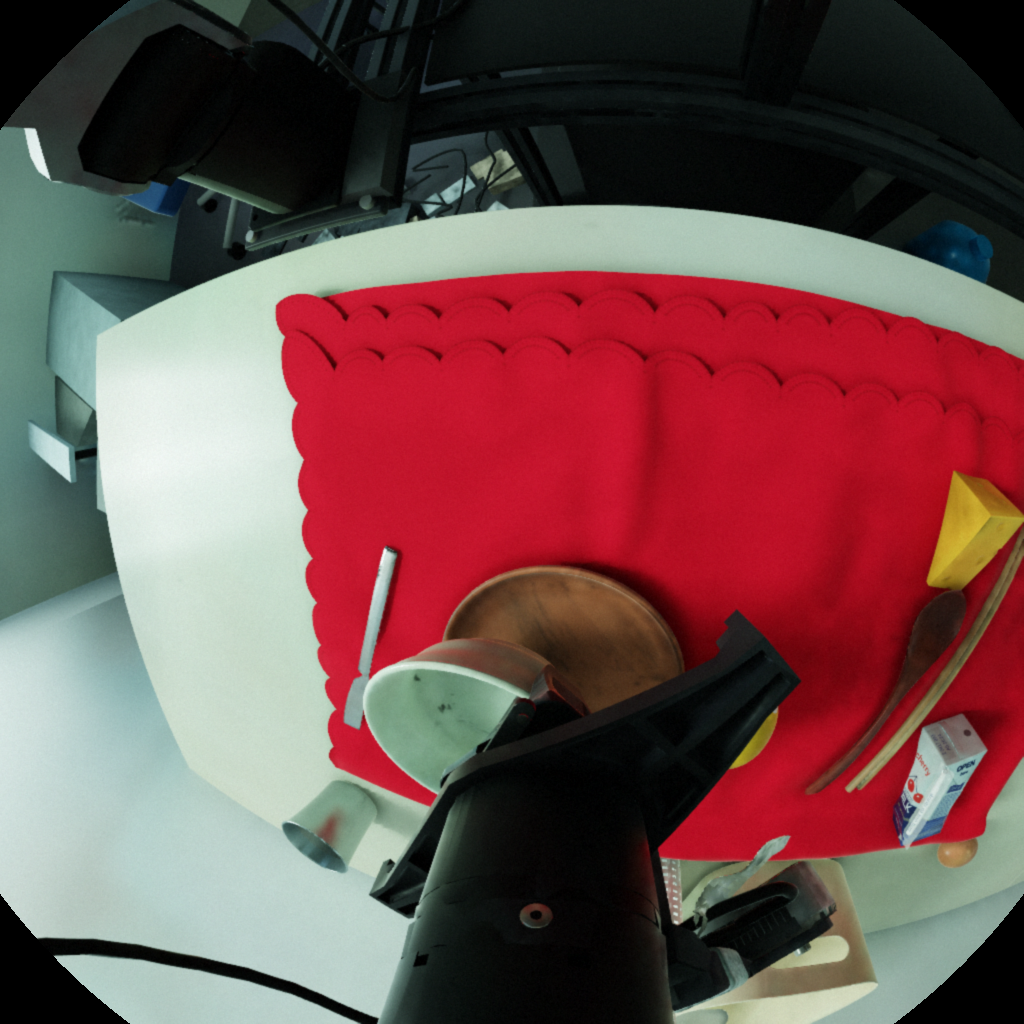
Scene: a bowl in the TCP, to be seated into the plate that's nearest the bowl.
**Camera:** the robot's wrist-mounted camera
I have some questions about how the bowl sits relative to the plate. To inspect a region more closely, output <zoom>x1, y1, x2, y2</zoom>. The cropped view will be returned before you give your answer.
<zoom>250, 360, 830, 940</zoom>
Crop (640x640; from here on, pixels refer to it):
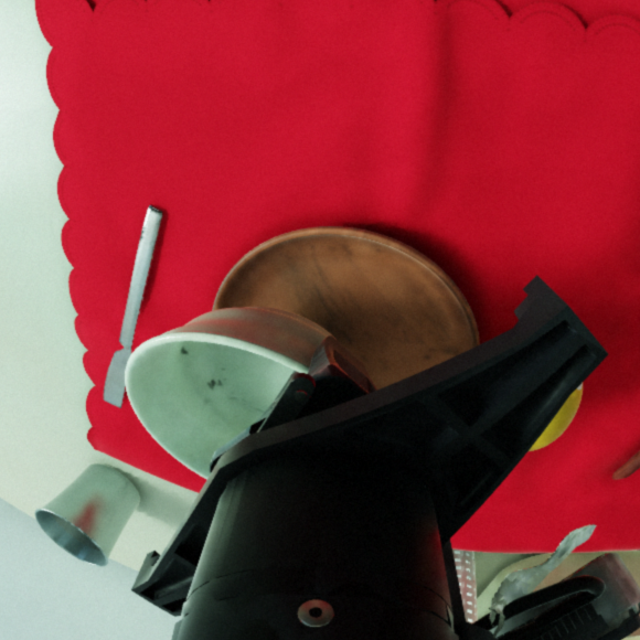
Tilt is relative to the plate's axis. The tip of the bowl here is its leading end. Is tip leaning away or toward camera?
toward
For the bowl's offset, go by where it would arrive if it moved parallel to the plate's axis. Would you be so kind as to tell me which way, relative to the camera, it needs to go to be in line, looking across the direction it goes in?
Toward the camera
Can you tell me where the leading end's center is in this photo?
[279, 366]
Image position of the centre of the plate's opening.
[338, 358]
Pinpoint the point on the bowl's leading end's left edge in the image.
[207, 335]
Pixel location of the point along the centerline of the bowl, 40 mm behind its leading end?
[251, 422]
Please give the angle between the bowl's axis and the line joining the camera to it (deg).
50.2°
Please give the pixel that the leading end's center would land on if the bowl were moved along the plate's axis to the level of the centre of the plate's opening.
[286, 352]
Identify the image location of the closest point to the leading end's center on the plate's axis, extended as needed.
[333, 372]
